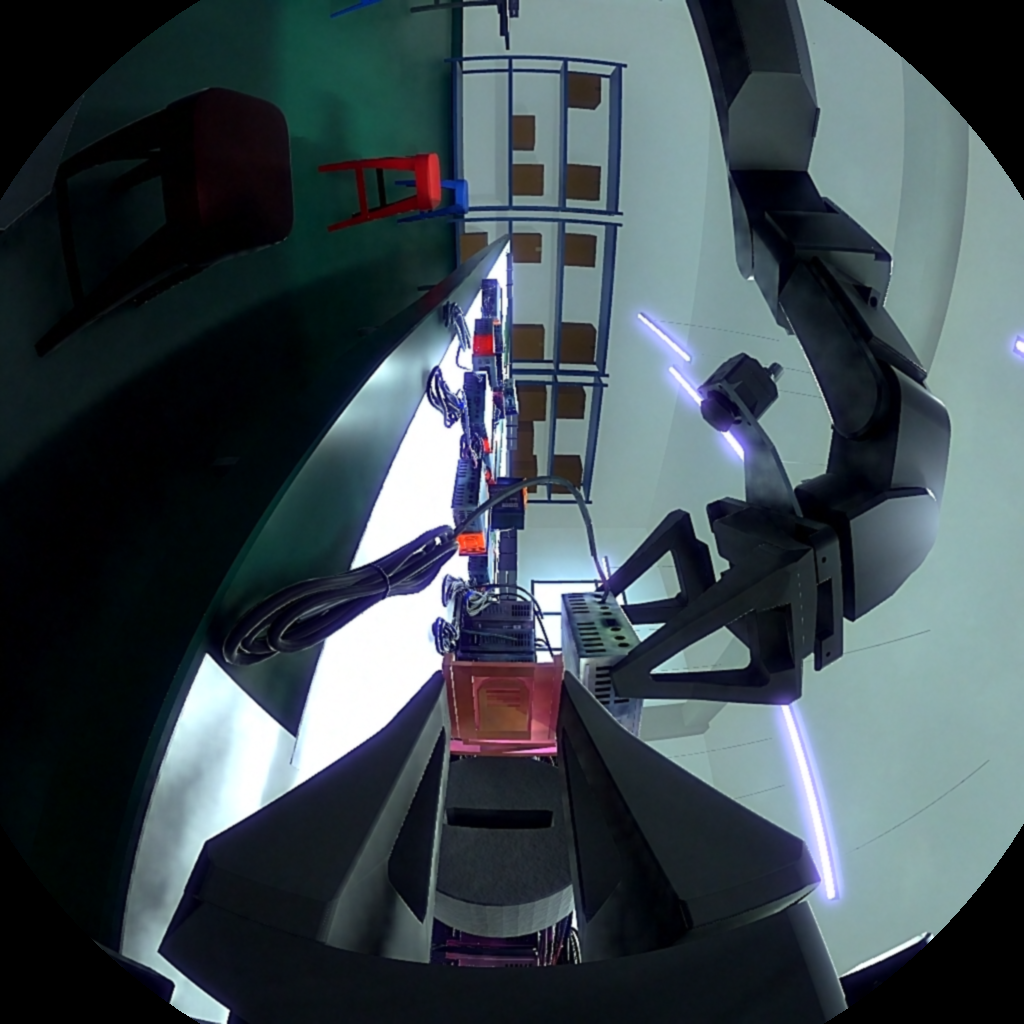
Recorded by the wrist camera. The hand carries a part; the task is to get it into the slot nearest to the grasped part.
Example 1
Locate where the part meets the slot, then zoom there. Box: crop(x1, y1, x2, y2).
crop(360, 610, 640, 890)
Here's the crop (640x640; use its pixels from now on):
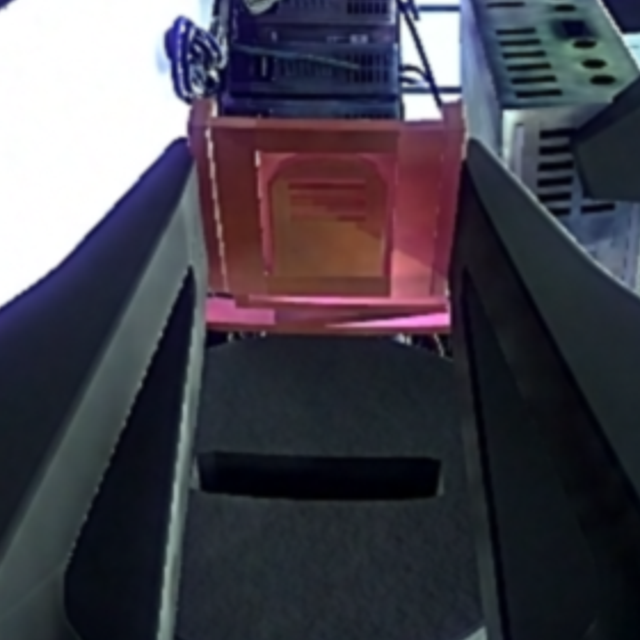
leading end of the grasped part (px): (329, 322)
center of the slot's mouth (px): (316, 477)
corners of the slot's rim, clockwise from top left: (196, 449), (440, 455), (444, 499), (187, 492)
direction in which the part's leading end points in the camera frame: [0.00, 0.94, 0.34]
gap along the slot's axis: 33.3 mm
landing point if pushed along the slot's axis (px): (330, 478)
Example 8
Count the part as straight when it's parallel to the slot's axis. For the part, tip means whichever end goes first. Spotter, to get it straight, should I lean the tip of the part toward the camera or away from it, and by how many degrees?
Toward the camera, 11°
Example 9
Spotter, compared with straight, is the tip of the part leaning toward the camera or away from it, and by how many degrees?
Away from the camera, 11°
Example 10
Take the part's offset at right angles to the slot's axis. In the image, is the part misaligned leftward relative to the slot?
No
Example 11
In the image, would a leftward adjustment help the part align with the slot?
Yes
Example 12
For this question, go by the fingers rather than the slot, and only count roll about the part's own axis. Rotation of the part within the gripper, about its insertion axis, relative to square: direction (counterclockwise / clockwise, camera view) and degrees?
clockwise, 2°
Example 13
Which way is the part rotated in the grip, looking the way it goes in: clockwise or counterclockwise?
clockwise
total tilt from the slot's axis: 11 deg
